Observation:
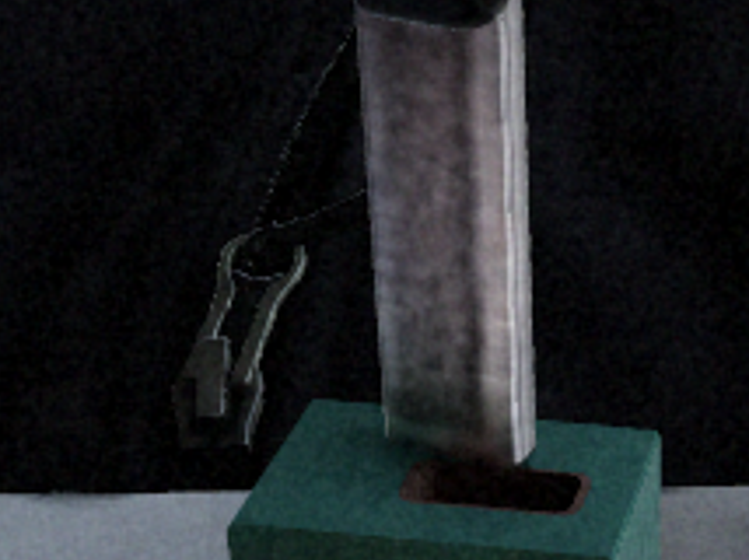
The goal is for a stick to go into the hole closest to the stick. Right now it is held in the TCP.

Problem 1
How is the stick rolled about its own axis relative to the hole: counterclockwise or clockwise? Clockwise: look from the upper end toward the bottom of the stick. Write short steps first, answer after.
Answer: Across its bottom, its midline runs from (394, 434) to (529, 463)
Matched to the hole, that would run from (389, 442) to (534, 455)
So it's rolled about 11° clockwise
=> clockwise
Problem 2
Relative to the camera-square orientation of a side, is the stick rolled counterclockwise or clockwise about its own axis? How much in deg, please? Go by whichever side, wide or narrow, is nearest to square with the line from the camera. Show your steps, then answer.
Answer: Across its bottom, its midline runs from (394, 434) to (529, 463)
Square to the camera, that would run from (385, 454) to (536, 443)
So it's rolled about 29° clockwise
=> 29 degrees clockwise
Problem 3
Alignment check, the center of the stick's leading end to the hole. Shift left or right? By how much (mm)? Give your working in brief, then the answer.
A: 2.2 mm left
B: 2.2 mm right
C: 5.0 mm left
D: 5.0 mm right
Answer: Bottom at (461, 448), hole at (495, 487)
Gap along the axis ≈ 0.1 mm
Pushed straight in, it lands at (461, 450)
Its miss has a component of 32.2 px left
Scale that way ≈ 14.43 px/mm
Offset = 32.2 / 14.43 = 2.2 mm
=> B
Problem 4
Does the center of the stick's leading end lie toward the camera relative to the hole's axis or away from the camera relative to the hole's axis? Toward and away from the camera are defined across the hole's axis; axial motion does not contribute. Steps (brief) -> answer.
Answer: Bottom at (461, 448), hole at (495, 487)
Gap along the axis ≈ 0.1 mm
Pushed straight in, it lands at (461, 450)
Its miss has a component of 39.1 px away from the camera
Scale that way ≈ 7.86 px/mm
Offset = 39.1 / 7.86 = 5.0 mm
=> away
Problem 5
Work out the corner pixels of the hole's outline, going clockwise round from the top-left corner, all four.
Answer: (425, 460), (584, 475), (568, 514), (404, 499)
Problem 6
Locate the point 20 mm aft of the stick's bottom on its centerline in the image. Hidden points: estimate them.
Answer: (449, 203)
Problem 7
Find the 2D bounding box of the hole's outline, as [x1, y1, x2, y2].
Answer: [404, 460, 584, 514]
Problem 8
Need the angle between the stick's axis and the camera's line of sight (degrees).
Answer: 57
